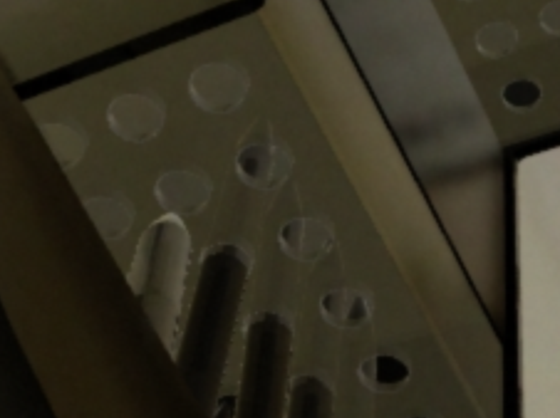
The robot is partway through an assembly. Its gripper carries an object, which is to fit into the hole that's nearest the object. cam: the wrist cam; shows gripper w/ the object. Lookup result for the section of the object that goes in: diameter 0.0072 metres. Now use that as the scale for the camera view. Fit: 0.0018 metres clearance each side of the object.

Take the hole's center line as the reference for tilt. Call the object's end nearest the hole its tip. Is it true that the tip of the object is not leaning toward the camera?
Yes

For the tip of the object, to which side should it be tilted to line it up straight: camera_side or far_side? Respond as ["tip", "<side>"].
["tip", "camera_side"]

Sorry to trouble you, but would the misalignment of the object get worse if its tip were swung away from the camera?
Yes
